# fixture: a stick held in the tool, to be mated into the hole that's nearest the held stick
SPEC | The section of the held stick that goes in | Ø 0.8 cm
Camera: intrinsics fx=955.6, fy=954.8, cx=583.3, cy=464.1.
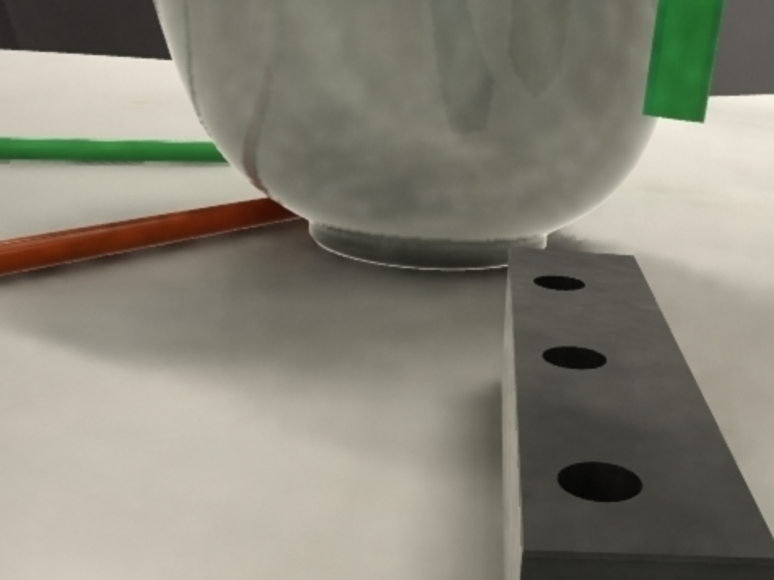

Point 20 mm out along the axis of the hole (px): (587, 219)
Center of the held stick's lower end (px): (673, 118)
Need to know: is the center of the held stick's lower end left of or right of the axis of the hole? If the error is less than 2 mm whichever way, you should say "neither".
Right
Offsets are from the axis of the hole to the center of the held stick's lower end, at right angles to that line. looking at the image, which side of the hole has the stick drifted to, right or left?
right
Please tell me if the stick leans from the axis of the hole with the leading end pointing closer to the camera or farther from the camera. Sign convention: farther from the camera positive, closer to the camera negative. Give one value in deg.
-5
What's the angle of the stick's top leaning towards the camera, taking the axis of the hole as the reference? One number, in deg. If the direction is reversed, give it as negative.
-5
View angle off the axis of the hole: 70 degrees
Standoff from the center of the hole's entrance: 34 mm
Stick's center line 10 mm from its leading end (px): (686, 34)
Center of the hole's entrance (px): (574, 357)
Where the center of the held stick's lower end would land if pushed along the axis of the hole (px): (642, 365)
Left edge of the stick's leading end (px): (642, 114)
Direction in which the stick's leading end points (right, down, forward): [-0.13, 0.92, 0.37]
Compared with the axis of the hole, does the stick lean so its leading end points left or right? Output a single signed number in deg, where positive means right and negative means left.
-2
